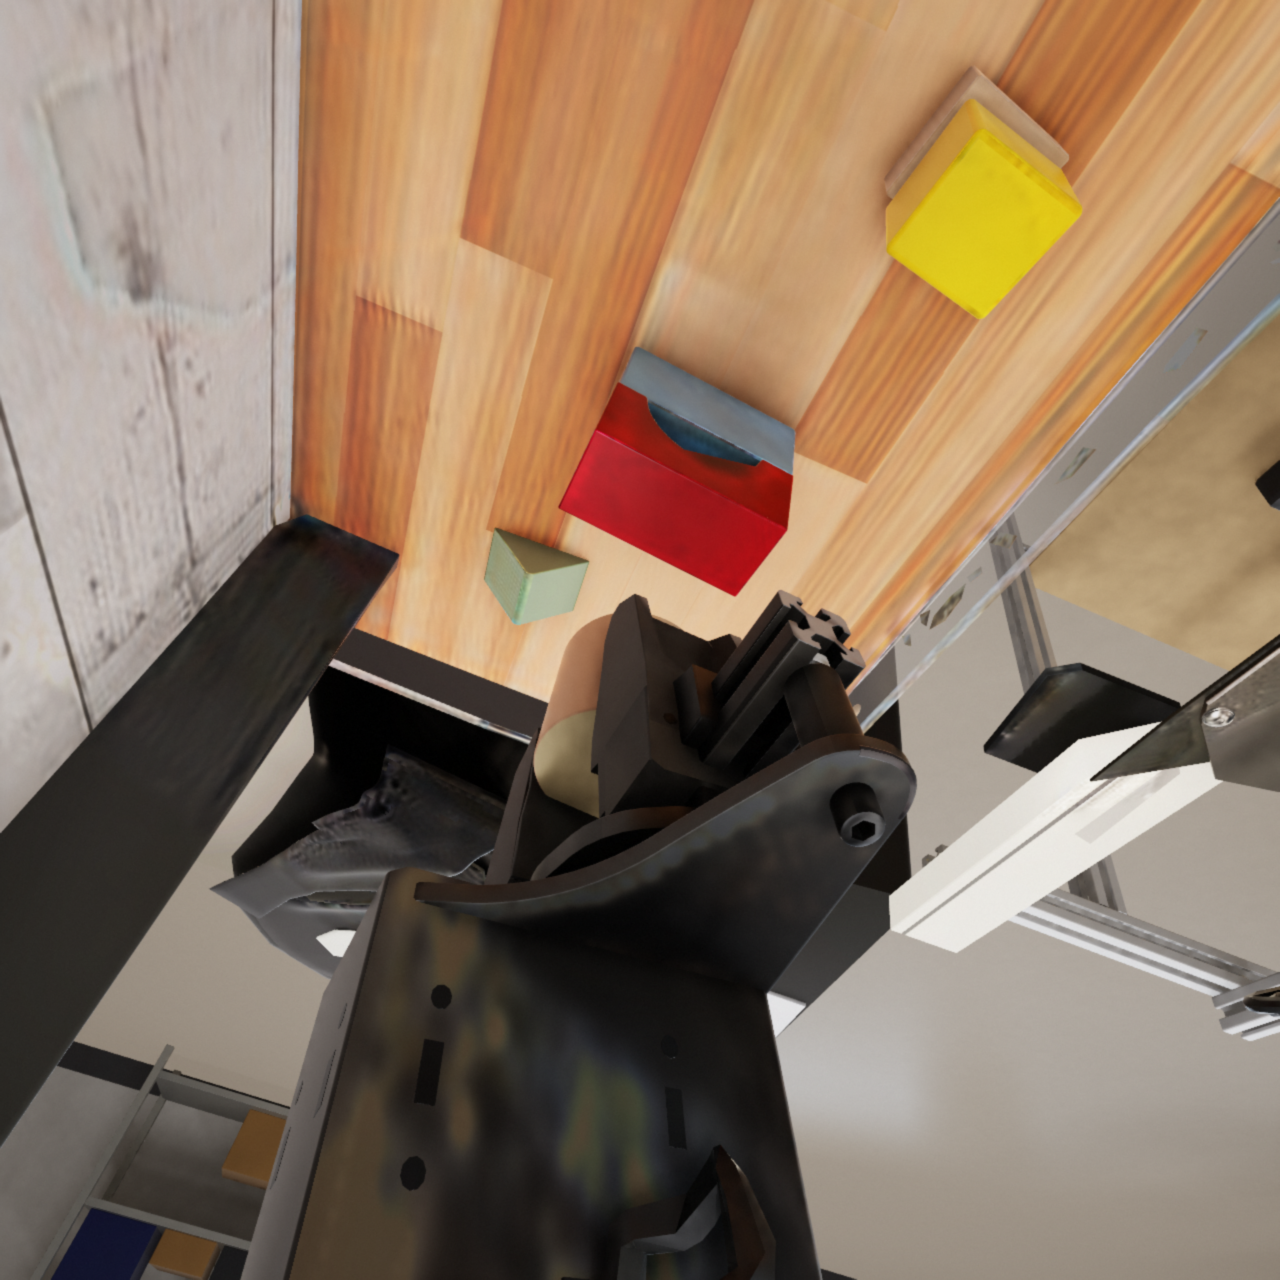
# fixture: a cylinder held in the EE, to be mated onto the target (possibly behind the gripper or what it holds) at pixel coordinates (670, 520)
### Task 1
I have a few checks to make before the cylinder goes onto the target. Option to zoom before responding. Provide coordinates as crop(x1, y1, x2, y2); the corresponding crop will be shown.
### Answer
crop(360, 160, 1100, 900)
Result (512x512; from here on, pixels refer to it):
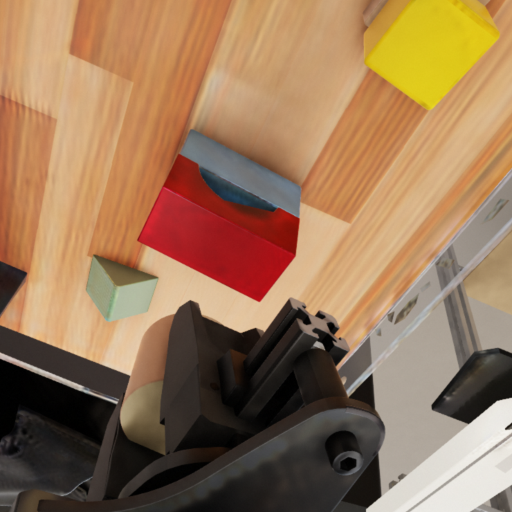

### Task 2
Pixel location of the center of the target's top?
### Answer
[214, 249]

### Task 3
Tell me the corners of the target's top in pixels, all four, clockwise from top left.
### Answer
[162, 187], [296, 255], [260, 303], [136, 243]

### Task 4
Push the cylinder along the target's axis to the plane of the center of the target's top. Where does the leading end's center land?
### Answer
[225, 217]

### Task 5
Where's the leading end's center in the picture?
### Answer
[189, 353]

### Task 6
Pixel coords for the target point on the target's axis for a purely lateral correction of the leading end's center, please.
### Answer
[177, 386]

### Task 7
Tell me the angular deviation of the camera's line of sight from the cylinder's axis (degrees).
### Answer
38.2

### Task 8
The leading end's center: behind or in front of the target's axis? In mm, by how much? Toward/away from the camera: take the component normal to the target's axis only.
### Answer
16.1 mm in front

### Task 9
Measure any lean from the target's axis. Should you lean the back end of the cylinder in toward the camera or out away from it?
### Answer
away

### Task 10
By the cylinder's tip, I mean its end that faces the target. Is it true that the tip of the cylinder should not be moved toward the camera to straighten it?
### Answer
No

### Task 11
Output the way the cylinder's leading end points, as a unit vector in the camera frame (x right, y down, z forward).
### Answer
[0.10, -0.58, 0.81]

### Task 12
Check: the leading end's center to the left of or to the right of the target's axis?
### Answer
Right

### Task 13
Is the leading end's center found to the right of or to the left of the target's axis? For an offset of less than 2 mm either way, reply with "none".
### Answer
none

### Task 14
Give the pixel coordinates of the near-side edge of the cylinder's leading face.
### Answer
[200, 313]

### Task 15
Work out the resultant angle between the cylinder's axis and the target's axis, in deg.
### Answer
9.4

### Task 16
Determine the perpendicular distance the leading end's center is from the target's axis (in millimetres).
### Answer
16.1
